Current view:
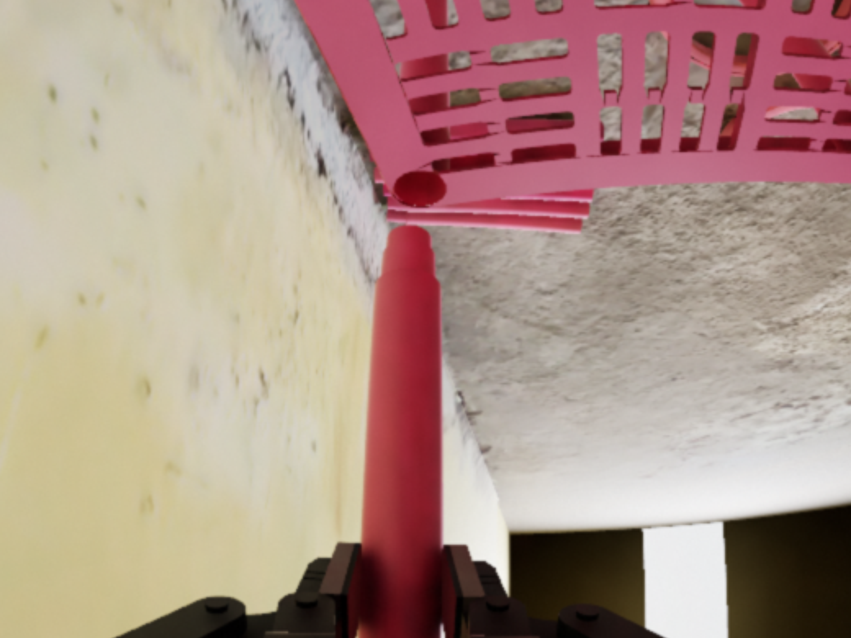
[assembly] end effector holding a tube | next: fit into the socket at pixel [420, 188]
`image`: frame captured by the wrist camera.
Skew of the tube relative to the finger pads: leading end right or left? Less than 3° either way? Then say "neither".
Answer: neither

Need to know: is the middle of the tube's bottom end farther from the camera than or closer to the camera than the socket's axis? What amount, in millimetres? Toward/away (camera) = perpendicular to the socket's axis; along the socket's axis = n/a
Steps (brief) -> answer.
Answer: Leading end at [409, 240], socket at [420, 188]
Gap along the axis ≈ 19.8 mm
Pushed straight in, it lands at [410, 203]
Its miss has a component of 15.1 px farther from the camera
Scale that way ≈ 1.59 px/mm
Offset = 15.1 / 1.59 = 9.5 mm
So: Farther, 9.5 mm

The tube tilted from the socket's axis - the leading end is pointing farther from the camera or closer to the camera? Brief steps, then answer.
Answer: Leading end at [409, 240]
50 mm back along its center line: [406, 347]
If it were straight, that would be at [404, 353]
The difference has a component of 5.5 px closer to the camera
At about 1.23 px/mm, that's 5.5 / 1.23 = 4.5 mm
Its back end leans asin(4.5 / 50) = 5° that way, so its leading end points farther from the camera
So: Farther

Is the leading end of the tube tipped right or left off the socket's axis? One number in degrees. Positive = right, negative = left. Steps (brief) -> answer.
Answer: Leading end at [409, 240]
50 mm back along its center line: [406, 347]
If it were straight, that would be at [404, 353]
The difference has a component of 1.9 px right
At about 2.86 px/mm, that's 1.9 / 2.86 = 0.7 mm
Its back end leans asin(0.7 / 50) = 1° that way, so its leading end points left
So: -1
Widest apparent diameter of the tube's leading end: 45 px
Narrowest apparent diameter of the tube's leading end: 30 px
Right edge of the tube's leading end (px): [431, 241]
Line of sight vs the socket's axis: 47°
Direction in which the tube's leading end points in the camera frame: [0.01, -0.90, 0.44]
